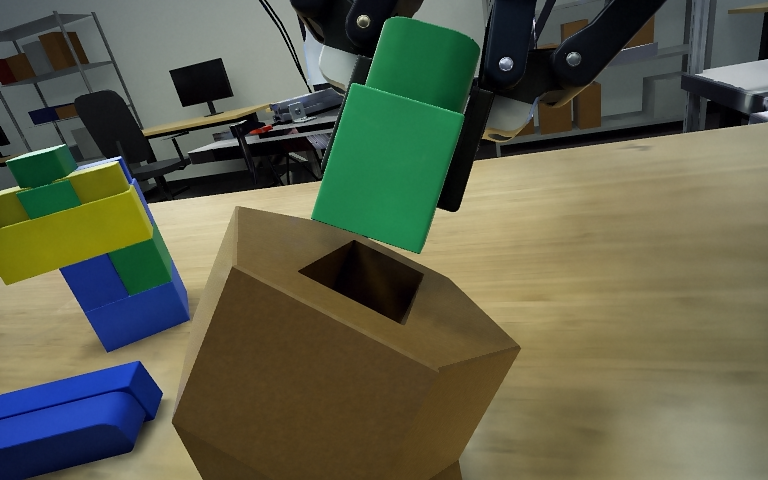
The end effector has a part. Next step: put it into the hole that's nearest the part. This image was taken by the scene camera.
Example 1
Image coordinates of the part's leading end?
(379, 233)

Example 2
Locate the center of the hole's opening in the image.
(373, 273)

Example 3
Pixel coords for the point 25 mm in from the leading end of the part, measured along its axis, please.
(401, 162)

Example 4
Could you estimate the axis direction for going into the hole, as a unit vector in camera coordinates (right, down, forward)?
[-0.41, 0.89, 0.20]

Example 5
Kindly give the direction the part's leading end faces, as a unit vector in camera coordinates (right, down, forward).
[-0.30, 0.95, 0.07]

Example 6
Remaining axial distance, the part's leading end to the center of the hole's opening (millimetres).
12.7 mm

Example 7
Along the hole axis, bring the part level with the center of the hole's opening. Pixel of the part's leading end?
(364, 266)

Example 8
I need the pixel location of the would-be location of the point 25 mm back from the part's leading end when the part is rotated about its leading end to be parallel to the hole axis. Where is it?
(410, 165)

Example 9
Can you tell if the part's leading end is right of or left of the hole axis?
Left

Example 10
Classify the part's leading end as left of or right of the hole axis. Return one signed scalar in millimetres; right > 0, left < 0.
-4.0

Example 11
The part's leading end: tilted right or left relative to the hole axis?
Right

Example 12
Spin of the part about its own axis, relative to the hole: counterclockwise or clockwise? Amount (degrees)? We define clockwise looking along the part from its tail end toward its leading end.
1° counterclockwise

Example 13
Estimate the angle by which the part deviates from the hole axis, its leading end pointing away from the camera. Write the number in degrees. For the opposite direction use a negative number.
-7

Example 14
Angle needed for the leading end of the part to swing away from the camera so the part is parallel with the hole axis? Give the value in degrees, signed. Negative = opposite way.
7

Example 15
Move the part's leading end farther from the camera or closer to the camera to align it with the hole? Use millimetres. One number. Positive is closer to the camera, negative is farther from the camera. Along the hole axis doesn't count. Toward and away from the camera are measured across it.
2.2
